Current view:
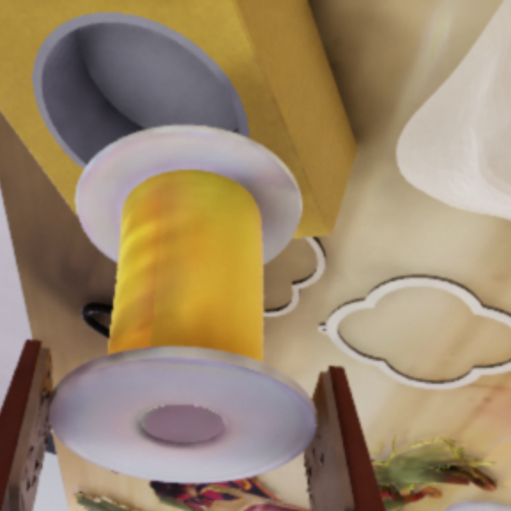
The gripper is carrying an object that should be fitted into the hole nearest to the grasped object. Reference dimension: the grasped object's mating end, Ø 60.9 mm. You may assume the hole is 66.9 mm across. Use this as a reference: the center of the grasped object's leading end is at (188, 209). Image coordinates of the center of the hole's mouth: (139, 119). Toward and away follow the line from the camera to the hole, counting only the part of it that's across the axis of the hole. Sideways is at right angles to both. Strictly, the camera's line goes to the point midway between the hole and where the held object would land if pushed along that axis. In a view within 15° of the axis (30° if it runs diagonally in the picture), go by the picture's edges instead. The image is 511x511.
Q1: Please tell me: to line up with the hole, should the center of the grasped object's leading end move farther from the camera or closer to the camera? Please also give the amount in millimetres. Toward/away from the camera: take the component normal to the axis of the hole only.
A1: Farther, 22 mm
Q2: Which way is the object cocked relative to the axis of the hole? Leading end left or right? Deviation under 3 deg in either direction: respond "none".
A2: Left
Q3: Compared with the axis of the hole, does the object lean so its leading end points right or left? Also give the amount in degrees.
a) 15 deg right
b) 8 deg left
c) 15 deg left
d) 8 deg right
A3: c
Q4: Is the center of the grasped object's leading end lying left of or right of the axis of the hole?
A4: Right
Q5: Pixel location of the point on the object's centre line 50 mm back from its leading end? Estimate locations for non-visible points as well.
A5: (179, 368)
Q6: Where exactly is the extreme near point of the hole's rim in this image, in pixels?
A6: (173, 39)
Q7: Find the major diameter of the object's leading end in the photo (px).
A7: 226 px
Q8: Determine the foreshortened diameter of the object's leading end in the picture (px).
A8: 154 px
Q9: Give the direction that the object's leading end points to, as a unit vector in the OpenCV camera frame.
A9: [0.03, -0.85, 0.52]
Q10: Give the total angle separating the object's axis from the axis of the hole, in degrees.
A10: 16 deg
